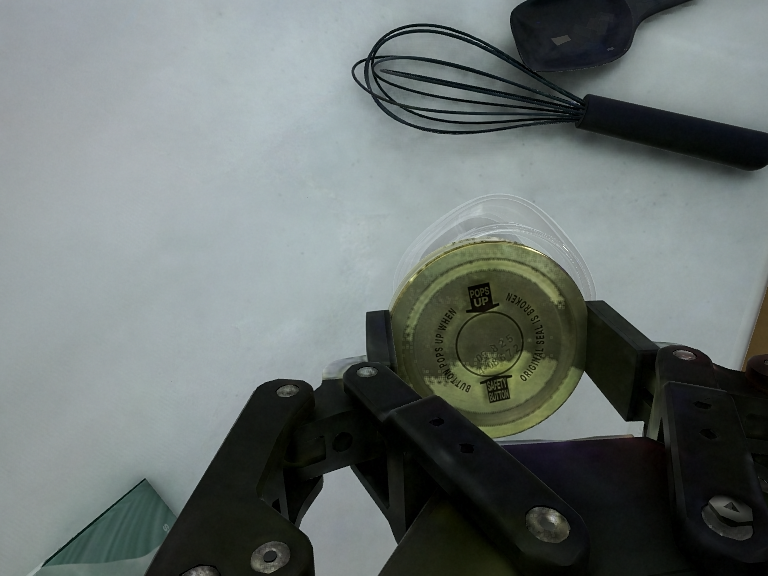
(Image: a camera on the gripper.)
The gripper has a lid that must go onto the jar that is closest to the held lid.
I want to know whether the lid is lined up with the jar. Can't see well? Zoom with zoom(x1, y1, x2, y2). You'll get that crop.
zoom(310, 170, 700, 560)
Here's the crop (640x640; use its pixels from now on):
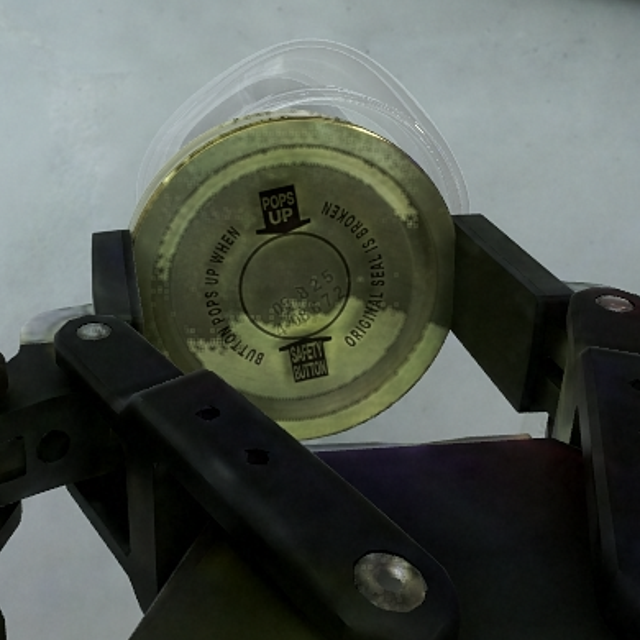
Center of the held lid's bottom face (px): (281, 270)
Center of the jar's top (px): (324, 226)
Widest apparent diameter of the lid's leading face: 324 px
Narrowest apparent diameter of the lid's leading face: 303 px
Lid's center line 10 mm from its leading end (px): (293, 285)
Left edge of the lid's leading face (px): (120, 273)
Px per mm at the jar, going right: 4.6
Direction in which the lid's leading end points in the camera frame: [-0.04, -0.20, 0.98]
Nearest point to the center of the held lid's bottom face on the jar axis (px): (336, 237)
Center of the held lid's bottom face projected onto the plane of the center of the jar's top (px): (274, 257)
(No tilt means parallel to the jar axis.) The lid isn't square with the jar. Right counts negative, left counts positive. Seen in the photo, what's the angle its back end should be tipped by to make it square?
7°
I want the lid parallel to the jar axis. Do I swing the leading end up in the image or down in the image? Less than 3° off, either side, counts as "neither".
Down
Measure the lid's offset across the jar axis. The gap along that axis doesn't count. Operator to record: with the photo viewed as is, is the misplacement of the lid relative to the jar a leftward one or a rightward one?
Leftward
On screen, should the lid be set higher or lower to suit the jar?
higher
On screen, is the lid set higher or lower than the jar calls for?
lower
